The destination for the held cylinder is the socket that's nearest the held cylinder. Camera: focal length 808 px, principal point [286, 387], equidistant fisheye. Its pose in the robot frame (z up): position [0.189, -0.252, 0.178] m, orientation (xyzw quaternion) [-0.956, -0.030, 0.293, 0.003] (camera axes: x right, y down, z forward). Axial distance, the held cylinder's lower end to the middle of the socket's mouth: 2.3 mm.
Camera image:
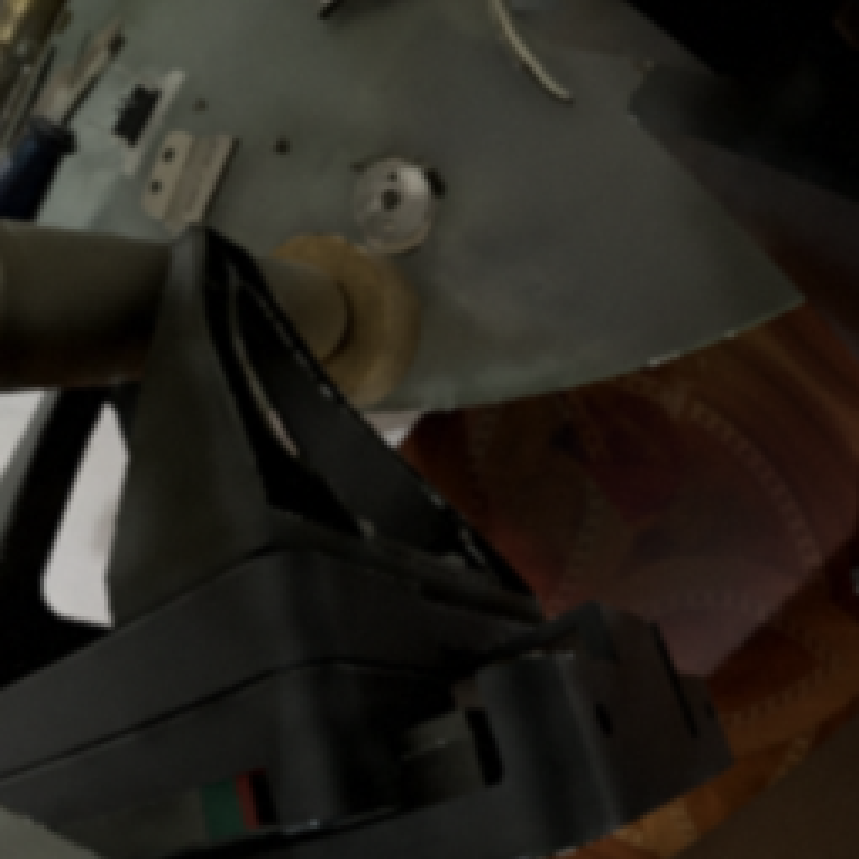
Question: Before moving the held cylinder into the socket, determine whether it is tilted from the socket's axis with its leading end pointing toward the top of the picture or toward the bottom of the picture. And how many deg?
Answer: up, 4°

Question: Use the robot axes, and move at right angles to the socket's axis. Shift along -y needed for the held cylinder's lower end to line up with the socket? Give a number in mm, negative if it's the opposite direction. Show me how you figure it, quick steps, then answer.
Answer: Move toward the bottom of the picture ≈ 1.4 mm, along [-0.14, -0.99, 0.00]
Move to the far side ≈ 1.8 mm, along [-0.99, 0.14, 0.00]
y: 1.4 × -0.99 + 1.8 × 0.14 = -1.1 mm
So: 1.1

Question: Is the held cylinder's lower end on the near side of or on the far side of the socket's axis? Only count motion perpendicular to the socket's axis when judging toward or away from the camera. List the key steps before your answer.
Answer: Leading end at [310, 314], socket at [308, 320]
Gap along the axis ≈ 2.3 mm
Pushed straight in, it lands at [315, 315]
Its miss has a component of 6.3 px to the near side
Scale that way ≈ 3.58 px/mm
Offset = 6.3 / 3.58 = 1.8 mm
So: near side

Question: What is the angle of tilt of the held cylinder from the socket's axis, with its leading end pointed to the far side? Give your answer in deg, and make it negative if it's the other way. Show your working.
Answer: If it were straight, the held cylinder would be seen about 33° from end-on
It's seen about 25° from end-on
Its back end leans 33 - 25 = 8° to the near side, so its leading end points to the far side
So: 8

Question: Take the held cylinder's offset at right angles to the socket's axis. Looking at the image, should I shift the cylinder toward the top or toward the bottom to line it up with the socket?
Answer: Shift it toward the bottom of the image.

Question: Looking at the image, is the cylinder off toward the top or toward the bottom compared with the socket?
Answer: It's off toward the top of the image.

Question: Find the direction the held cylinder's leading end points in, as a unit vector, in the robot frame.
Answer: [-0.13, 0.08, -0.99]

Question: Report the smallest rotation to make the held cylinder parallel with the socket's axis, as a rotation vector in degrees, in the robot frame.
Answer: [-5, -7, 0]
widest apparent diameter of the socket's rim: 101 px
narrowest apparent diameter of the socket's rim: 84 px
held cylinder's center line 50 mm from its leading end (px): [189, 311]
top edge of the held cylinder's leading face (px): [316, 273]
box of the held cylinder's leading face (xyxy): [273, 273, 348, 356]
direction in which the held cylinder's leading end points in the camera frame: [0.45, -0.07, 0.89]
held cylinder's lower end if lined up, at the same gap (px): [302, 319]
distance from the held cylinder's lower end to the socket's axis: 2.2 mm
